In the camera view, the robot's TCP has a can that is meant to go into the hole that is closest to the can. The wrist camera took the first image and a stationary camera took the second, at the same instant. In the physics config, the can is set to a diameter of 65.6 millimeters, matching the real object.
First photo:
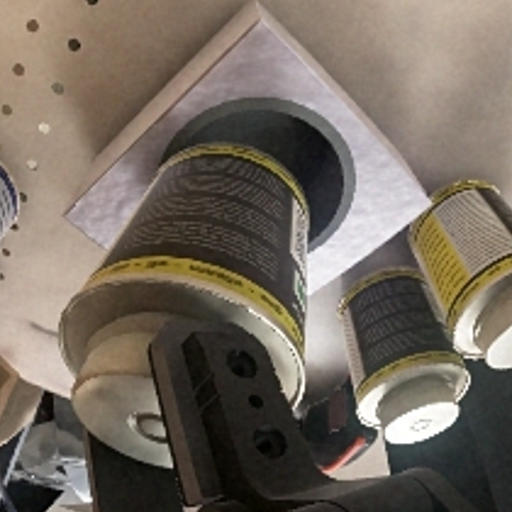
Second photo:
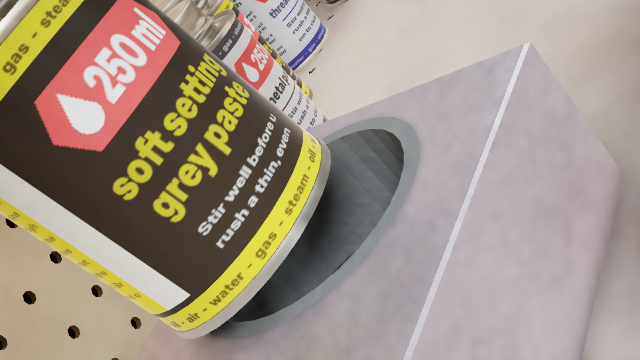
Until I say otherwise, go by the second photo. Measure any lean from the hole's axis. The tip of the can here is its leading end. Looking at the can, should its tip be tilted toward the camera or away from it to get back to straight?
away
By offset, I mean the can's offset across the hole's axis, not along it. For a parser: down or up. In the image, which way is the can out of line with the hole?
down
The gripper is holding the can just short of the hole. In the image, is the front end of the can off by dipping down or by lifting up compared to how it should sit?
up
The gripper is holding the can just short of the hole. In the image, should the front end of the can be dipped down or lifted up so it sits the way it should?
down
